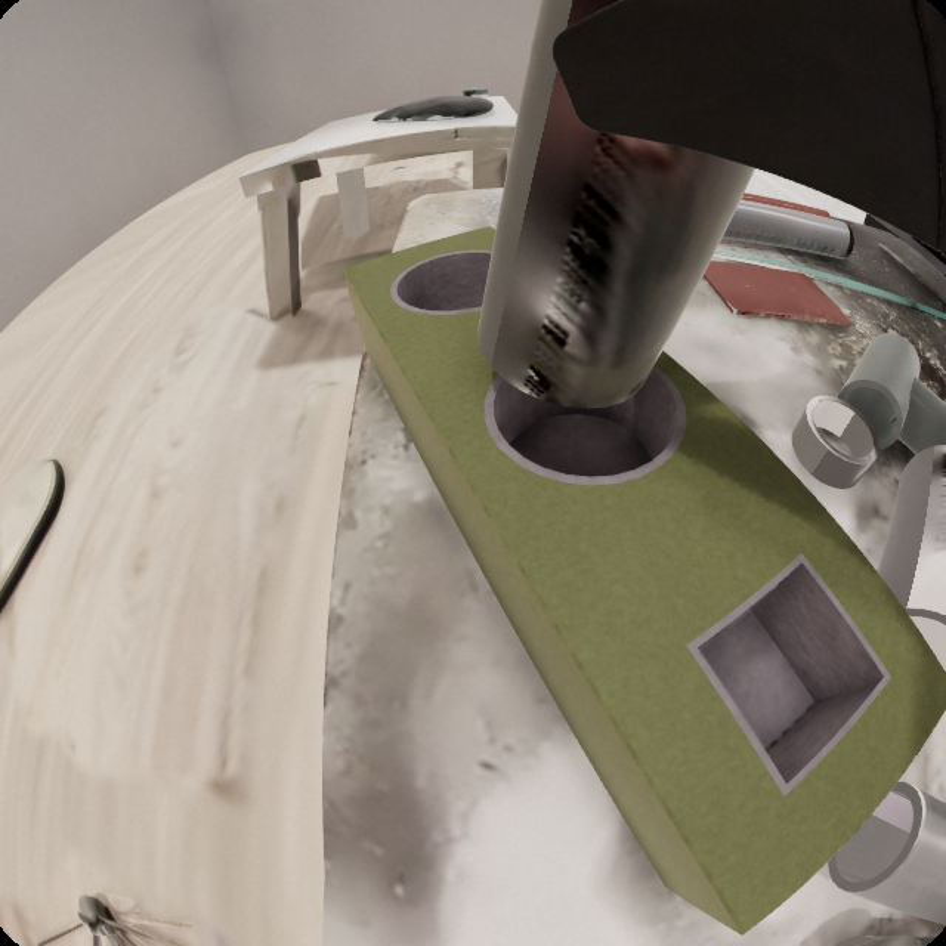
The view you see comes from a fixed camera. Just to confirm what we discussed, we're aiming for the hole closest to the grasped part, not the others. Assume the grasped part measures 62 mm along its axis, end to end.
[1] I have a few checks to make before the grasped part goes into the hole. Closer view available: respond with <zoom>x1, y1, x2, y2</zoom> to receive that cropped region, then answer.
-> <zoom>380, 80, 920, 620</zoom>
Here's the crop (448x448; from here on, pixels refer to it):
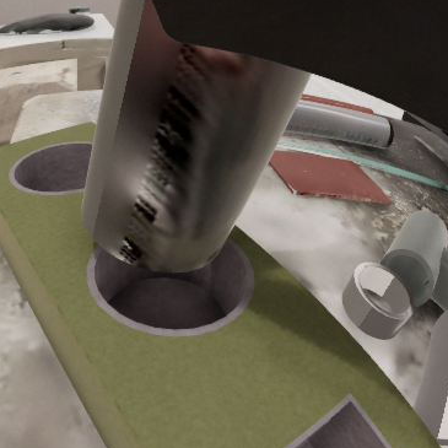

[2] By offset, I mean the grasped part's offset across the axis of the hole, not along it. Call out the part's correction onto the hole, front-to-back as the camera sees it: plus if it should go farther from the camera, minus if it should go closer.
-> -8 mm

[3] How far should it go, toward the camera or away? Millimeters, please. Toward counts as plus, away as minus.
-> +8 mm

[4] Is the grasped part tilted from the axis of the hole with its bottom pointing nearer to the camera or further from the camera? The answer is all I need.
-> further

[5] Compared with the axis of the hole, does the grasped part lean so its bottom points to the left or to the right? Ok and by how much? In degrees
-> 13° left

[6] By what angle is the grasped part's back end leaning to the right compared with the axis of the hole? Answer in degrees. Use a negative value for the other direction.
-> 13

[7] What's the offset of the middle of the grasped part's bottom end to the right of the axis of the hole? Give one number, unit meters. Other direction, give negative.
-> -0.005

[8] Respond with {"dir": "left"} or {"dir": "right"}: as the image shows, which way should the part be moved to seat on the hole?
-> {"dir": "right"}

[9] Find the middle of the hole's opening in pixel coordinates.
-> (172, 268)

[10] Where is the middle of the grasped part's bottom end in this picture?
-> (154, 218)

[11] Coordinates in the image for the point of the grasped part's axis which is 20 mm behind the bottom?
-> (180, 145)

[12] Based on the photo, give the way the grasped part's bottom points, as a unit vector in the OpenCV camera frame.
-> [-0.13, 0.53, 0.84]

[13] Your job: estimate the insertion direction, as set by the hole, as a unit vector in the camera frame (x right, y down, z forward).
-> [0.09, 0.61, 0.79]

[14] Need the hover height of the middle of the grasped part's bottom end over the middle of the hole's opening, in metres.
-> 0.008

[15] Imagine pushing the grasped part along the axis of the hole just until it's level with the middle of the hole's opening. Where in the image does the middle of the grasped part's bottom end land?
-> (153, 244)

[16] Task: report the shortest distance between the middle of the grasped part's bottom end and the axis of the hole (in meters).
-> 0.009
